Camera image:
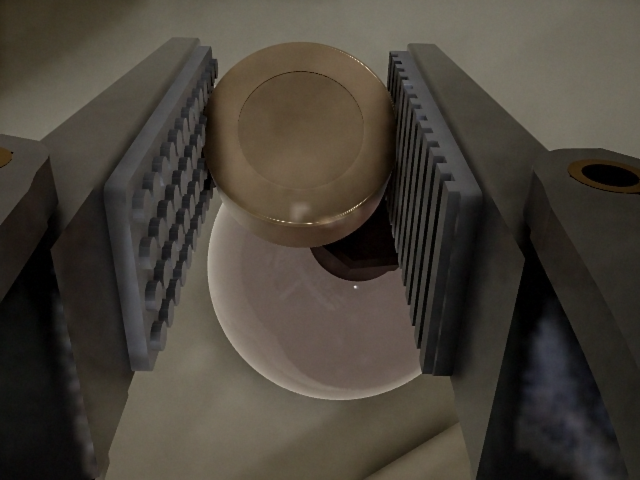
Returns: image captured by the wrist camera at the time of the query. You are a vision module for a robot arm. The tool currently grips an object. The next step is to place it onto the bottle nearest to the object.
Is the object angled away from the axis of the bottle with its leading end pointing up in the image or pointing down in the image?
down
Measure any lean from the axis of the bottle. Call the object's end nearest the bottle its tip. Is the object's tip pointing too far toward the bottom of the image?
Yes
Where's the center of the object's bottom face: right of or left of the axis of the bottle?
left
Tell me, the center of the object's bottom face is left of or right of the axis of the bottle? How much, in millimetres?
left, 12.1 mm
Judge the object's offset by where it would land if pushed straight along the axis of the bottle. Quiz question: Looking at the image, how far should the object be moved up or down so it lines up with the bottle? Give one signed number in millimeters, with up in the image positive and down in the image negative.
-5.3 mm
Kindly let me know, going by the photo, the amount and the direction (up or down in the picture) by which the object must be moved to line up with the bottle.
Down, 5.3 mm
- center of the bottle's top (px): (369, 204)
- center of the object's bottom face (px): (301, 164)
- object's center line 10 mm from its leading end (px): (301, 140)
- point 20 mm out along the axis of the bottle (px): (383, 175)
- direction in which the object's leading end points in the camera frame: [-0.02, 0.24, 0.97]
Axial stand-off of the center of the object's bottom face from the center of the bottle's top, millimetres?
Can't tell exactly when looking along the axis: roughly 3 to 15 mm. A look from the side would settle it.
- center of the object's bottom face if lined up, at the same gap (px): (373, 195)
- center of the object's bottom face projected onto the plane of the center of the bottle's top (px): (301, 175)
